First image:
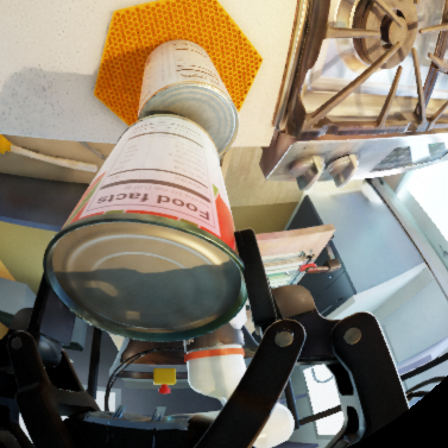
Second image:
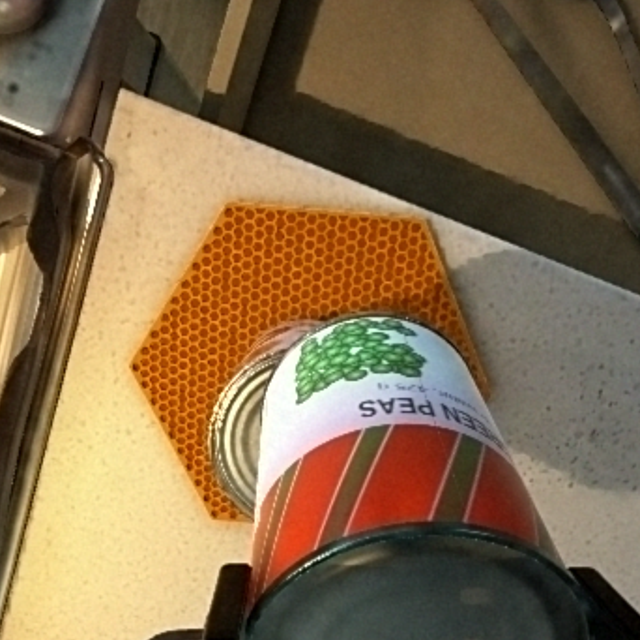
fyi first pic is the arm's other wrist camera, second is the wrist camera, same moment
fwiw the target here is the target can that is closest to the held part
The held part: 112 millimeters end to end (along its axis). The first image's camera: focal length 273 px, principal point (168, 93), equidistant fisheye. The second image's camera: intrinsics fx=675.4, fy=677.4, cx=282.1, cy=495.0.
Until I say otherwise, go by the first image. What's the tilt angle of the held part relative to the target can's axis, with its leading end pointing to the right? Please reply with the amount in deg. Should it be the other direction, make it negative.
+4
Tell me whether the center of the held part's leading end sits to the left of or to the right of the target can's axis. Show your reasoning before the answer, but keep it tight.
Leading end at (165, 165), target can at (188, 130)
Gap along the axis ≈ 12.9 mm
Pushed straight on, it lands at (165, 153)
Its miss has a component of 25.6 px to the left
Scale that way ≈ 1.39 px/mm
Offset = 25.6 / 1.39 = 18.4 mm
Final answer: Left
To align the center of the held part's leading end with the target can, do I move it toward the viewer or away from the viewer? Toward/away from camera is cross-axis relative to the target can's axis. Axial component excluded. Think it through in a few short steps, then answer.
The first image: leading end at (165, 165), target can at (188, 130)
The second image: leading end at (367, 415), target can at (305, 446)
Let g be the gap along the axis, d the offset away from the first image's camera, and s the offset to the right in the first image
s ≈ -18.5 mm
In the first image it looks 21.5 mm out along the axis: 0.56 g + 0.82 d + 0.07 s = 21.5
In the second image it looks -10.8 mm out along the axis: 0.27 g - 0.94 d - 0.19 s = -10.8
Solving: g = 13.0 mm, d = 19.0 mm
Final answer: Toward
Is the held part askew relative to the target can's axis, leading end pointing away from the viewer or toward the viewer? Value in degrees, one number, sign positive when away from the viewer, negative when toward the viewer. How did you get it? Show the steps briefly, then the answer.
Leading end at (165, 165)
50 mm back along its center line: (158, 205)
If it were straight, that would be at (167, 221)
The difference has a component of 14.7 px toward the viewer
At about 1.12 px/mm, that's 14.7 / 1.12 = 13.1 mm
Its back end leans asin(13.1 / 50) = 15° that way, so its leading end points away from the viewer
Final answer: +15
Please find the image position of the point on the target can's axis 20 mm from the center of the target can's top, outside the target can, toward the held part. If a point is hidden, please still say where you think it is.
(191, 147)
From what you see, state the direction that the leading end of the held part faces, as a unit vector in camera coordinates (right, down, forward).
[0.06, -0.19, 0.98]
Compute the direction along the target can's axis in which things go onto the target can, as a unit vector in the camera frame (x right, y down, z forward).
[-0.03, -0.44, 0.90]
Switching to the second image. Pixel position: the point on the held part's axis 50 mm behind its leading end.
(383, 498)
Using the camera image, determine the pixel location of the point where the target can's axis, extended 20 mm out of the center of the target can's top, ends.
(305, 461)
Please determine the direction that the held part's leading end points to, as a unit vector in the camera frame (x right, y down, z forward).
[0.01, -0.58, 0.82]
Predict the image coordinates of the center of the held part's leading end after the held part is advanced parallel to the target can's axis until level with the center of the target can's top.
(364, 407)
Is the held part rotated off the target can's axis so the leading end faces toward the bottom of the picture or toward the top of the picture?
Up
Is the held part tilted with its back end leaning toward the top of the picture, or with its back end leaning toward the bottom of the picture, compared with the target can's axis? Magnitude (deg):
Down, 16 degrees
